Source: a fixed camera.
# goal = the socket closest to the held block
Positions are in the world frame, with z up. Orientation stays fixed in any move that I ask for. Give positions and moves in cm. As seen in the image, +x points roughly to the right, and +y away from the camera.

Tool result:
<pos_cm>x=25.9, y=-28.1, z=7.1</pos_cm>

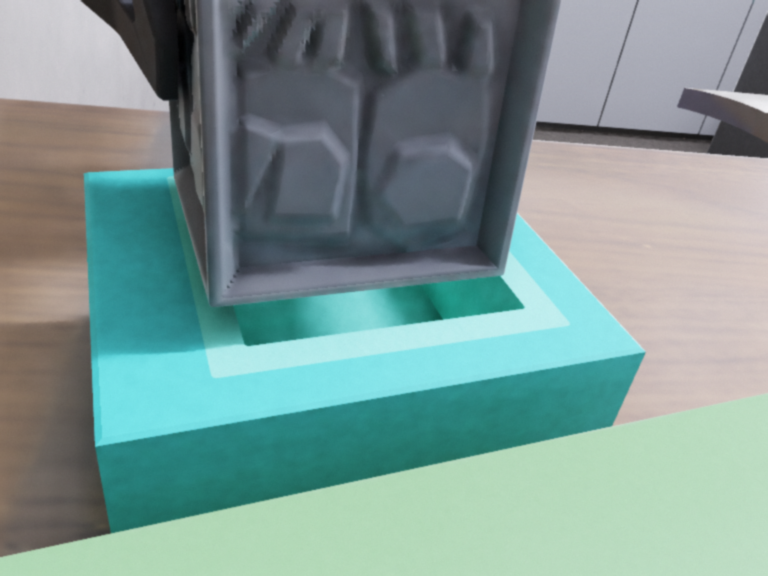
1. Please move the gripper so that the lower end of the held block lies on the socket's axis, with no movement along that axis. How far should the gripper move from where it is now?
x=0.5, y=0.2, z=0.0
